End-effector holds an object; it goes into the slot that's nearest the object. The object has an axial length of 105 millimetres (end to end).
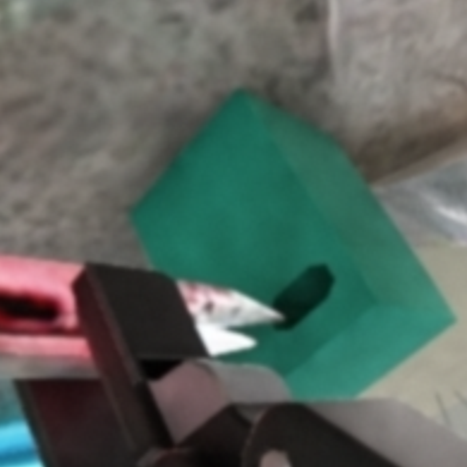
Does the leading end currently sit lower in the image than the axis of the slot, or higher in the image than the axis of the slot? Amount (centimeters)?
lower, 0.95 cm

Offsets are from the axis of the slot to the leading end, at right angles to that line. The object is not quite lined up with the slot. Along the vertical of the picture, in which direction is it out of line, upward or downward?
Downward

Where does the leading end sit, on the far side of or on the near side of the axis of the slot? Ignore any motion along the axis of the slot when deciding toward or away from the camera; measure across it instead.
far side

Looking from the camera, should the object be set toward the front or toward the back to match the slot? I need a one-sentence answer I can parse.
It should be set toward the front.

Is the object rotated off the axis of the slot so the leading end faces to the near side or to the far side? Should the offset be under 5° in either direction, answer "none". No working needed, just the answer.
none

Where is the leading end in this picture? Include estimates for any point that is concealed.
(269, 330)

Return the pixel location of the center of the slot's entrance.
(300, 297)

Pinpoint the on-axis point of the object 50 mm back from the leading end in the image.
(118, 318)

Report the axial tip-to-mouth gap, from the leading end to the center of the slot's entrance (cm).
0.34 cm

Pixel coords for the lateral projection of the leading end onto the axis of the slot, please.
(292, 296)
